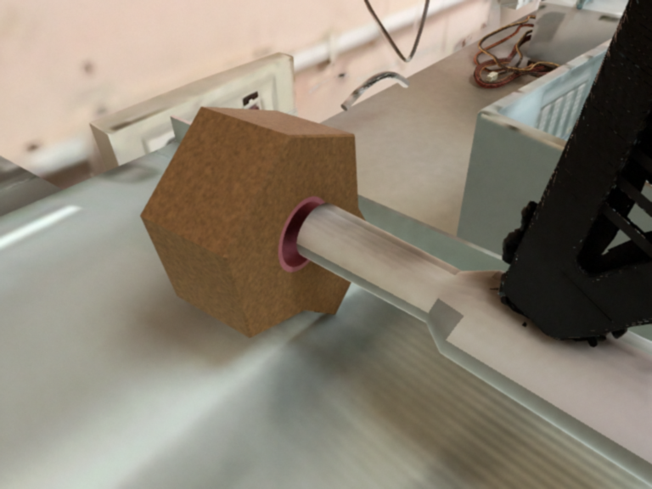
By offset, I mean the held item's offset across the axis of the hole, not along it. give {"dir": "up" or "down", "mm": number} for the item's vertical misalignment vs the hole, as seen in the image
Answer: {"dir": "up", "mm": 2}
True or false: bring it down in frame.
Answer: True
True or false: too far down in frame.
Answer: False
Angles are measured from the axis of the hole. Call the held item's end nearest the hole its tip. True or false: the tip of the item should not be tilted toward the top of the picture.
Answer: True
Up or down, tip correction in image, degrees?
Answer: Down 5°
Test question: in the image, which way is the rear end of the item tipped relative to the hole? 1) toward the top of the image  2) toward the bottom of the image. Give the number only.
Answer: 2
